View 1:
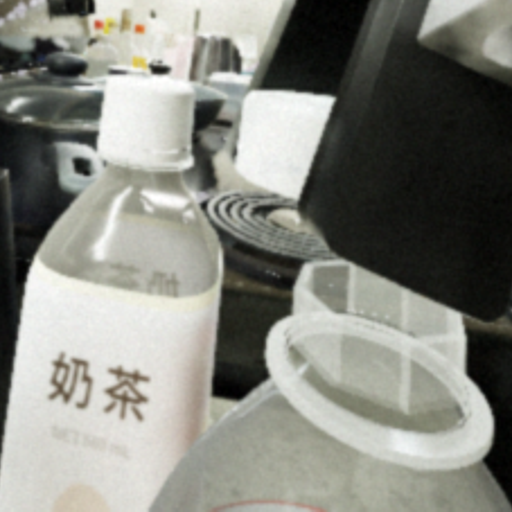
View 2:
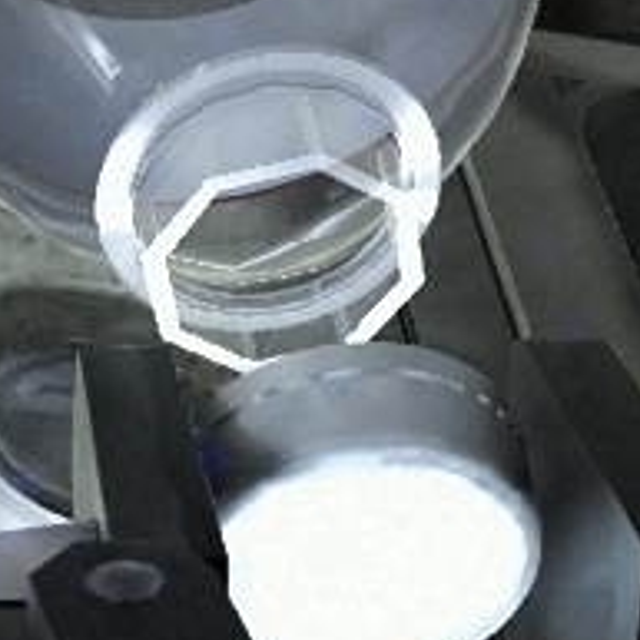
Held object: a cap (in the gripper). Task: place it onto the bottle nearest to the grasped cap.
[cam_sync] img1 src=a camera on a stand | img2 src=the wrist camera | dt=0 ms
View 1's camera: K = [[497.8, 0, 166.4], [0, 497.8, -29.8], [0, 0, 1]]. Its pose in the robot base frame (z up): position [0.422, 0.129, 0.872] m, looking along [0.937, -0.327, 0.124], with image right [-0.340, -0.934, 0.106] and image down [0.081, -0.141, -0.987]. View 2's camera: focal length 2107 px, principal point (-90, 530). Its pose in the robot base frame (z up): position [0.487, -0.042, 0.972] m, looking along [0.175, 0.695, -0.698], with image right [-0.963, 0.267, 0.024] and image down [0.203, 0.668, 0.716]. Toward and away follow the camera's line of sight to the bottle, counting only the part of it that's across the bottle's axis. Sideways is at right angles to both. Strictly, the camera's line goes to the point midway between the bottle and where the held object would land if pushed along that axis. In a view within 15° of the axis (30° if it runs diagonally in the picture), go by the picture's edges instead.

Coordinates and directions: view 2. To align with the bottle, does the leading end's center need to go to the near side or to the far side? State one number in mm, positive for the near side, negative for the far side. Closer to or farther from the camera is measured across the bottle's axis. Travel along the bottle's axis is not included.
8.7
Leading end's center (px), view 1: (335, 186)
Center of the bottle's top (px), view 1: (376, 295)
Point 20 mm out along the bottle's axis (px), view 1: (383, 152)
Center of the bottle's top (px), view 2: (285, 270)
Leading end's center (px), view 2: (337, 474)
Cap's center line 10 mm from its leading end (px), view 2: (358, 566)
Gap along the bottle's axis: 15.3 mm
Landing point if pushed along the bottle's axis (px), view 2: (307, 346)
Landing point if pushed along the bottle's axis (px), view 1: (328, 302)
